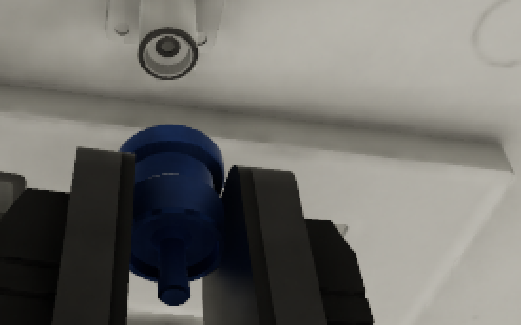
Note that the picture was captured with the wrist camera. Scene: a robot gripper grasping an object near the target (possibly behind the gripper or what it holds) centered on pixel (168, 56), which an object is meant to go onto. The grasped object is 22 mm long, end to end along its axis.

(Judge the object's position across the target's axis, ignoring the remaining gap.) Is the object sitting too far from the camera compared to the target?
Yes
